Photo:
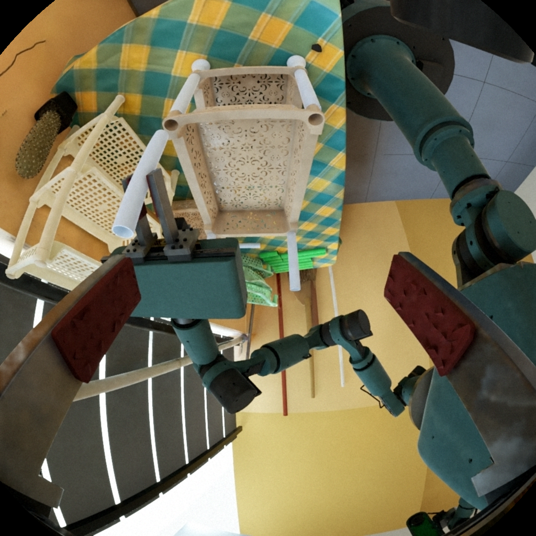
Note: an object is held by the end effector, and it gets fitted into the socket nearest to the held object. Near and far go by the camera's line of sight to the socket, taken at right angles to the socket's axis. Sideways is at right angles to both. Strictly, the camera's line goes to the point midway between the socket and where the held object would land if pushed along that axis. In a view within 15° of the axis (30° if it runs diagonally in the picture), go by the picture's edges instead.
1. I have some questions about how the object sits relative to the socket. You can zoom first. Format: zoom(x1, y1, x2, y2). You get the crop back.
zoom(120, 100, 220, 200)
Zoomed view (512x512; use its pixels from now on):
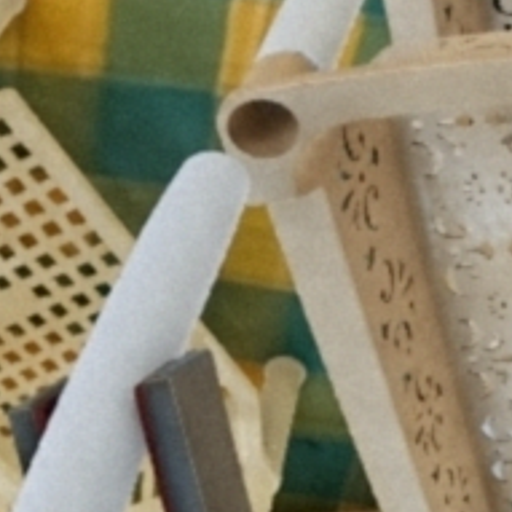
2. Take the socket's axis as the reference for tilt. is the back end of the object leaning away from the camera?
no
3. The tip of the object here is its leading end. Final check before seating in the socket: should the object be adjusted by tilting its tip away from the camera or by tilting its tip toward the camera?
It should be adjusted by tilting its tip 1.5° toward the camera.
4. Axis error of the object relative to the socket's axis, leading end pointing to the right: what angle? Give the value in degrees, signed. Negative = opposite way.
2.7
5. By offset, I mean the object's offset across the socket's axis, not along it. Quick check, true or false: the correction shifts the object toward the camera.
True
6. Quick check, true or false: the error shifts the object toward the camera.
False
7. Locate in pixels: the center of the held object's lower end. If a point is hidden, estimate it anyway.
(215, 180)
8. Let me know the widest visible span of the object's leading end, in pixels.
71
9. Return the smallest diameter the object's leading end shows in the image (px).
57
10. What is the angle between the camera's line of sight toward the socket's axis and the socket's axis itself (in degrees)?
37.4
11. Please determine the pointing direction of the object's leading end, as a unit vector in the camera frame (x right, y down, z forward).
[-0.01, -0.92, 0.40]
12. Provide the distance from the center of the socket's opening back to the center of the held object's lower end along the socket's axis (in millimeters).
16.2
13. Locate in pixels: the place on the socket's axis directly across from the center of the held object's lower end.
(244, 173)
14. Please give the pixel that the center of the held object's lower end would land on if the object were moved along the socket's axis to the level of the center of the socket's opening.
(234, 135)
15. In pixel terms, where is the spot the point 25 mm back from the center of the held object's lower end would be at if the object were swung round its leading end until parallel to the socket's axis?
(183, 259)
